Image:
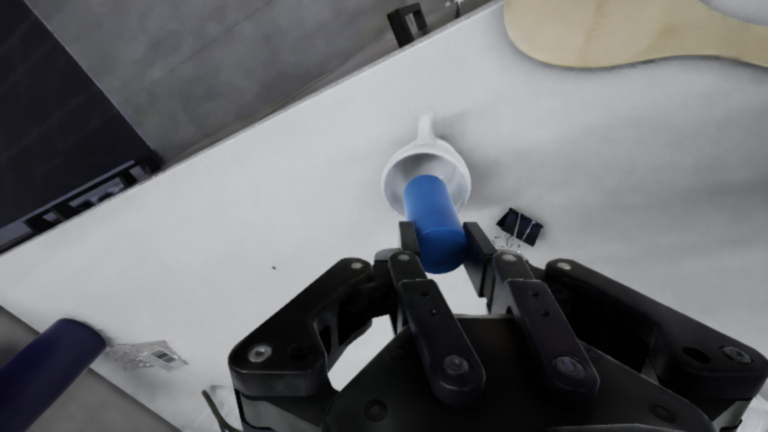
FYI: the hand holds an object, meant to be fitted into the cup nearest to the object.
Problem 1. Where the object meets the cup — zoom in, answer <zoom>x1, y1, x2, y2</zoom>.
<zoom>340, 100, 560, 320</zoom>
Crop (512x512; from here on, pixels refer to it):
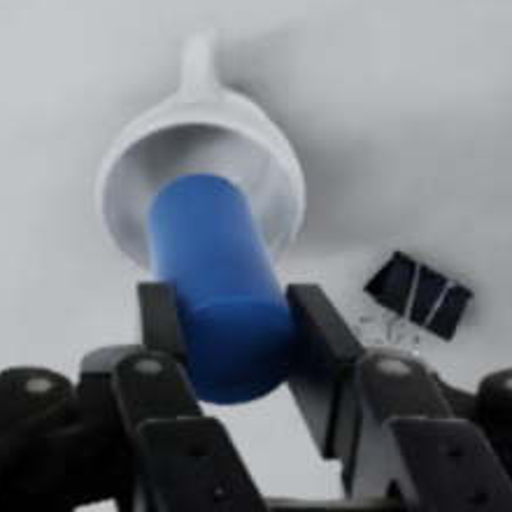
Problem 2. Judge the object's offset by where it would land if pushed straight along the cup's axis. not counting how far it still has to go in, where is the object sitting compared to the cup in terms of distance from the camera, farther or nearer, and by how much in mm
nearer, 6 mm
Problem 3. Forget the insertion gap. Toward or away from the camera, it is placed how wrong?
Too much toward the camera
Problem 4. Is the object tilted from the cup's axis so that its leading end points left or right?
left
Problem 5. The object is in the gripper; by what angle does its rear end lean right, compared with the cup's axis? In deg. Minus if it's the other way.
11
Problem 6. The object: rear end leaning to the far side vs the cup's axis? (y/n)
no
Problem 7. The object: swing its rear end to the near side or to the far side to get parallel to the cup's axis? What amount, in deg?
4° to the far side
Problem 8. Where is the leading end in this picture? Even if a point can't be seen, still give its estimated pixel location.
[198, 220]
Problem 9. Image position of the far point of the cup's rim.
[183, 286]
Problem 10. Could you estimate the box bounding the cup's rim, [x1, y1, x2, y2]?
[105, 125, 292, 287]
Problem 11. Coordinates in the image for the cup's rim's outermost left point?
[104, 197]
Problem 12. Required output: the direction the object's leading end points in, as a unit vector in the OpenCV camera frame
[-0.01, -0.52, 0.85]
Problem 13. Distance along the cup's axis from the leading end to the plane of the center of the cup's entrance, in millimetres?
15 mm
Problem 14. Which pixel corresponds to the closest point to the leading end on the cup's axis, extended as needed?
[191, 237]
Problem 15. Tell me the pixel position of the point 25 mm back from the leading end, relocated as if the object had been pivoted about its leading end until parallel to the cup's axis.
[190, 270]
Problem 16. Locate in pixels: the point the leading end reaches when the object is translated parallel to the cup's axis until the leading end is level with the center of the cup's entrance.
[202, 194]
